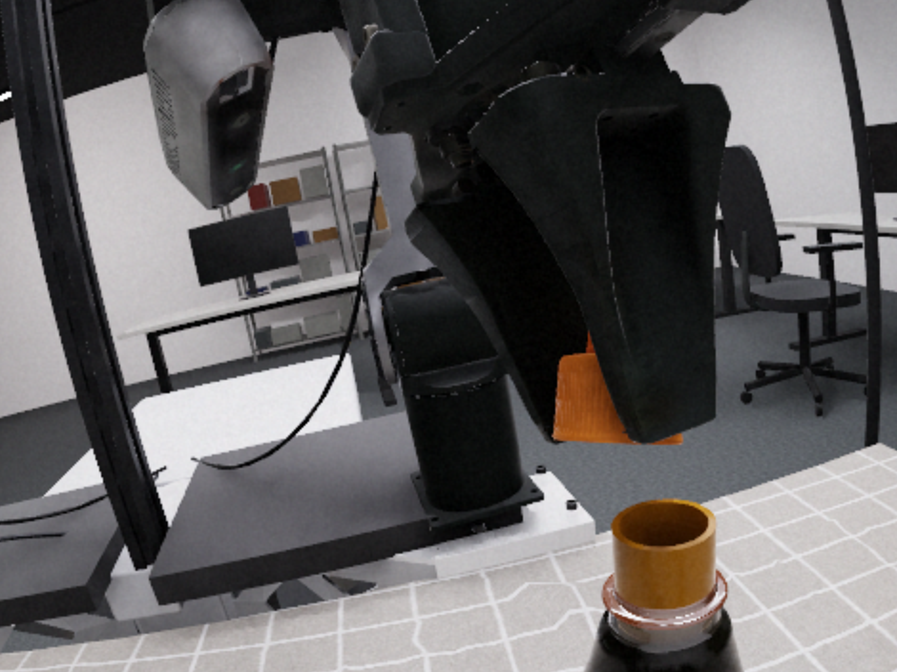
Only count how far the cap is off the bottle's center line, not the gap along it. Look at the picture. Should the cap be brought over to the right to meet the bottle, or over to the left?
right
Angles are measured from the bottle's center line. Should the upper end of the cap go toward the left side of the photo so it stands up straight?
Yes
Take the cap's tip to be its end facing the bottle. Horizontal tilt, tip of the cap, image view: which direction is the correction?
Right
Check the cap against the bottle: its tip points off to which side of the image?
Left
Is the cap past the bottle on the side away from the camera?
Yes
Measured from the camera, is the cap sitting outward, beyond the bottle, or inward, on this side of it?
Outward
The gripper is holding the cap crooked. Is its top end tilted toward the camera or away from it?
away
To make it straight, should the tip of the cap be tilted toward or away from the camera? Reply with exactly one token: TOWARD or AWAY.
AWAY
